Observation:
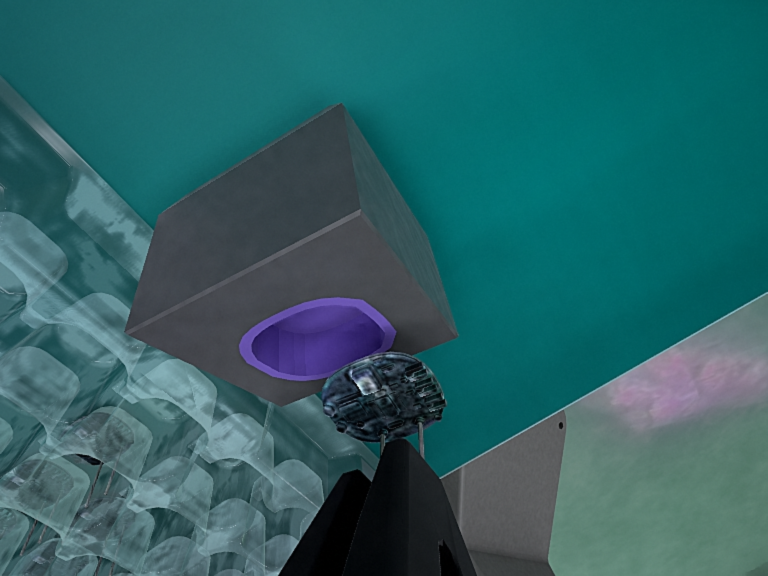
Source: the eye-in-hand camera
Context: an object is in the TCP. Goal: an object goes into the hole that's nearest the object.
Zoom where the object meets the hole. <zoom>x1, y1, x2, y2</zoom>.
<zoom>140, 170, 540, 570</zoom>
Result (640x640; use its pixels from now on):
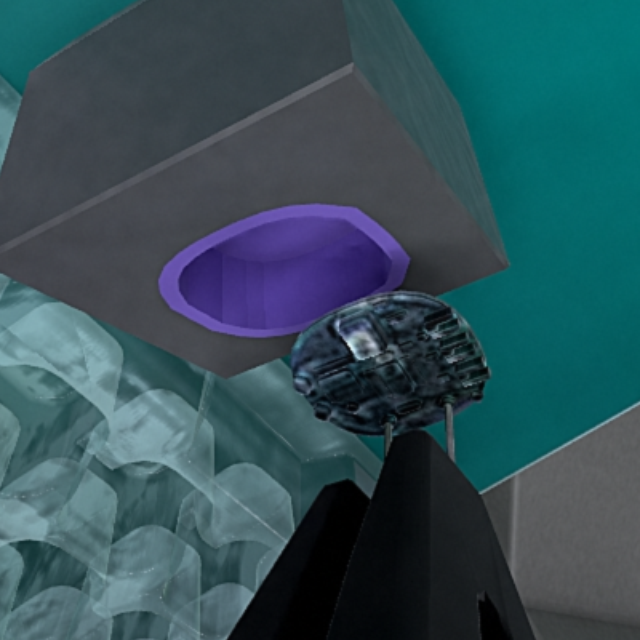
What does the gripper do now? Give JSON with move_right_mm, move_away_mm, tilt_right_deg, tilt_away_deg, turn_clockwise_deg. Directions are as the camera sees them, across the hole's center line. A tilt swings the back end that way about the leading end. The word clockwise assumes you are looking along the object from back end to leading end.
{"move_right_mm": -12.0, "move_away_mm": 1.3, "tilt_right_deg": 13, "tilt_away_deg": 24, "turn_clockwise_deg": 0}
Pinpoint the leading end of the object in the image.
(388, 364)
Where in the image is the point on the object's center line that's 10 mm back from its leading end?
(380, 426)
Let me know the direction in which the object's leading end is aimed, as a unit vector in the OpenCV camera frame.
[0.09, -0.45, 0.89]
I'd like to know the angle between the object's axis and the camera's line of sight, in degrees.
42
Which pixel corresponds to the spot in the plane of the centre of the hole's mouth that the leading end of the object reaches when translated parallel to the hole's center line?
(372, 262)
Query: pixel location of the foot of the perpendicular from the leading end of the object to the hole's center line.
(293, 382)
